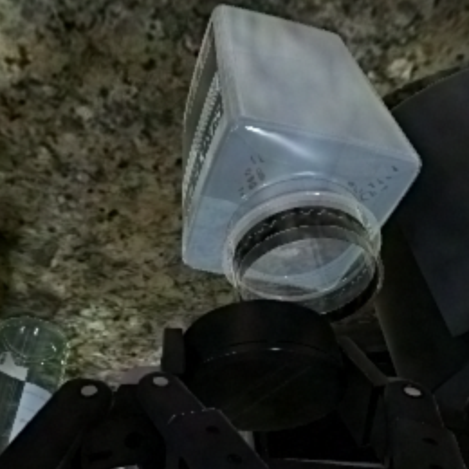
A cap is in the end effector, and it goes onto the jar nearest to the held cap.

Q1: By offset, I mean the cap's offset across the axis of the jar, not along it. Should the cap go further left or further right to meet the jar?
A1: right
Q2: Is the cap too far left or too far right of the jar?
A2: left
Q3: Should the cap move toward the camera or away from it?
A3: toward
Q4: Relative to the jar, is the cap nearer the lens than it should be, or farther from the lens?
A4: Farther
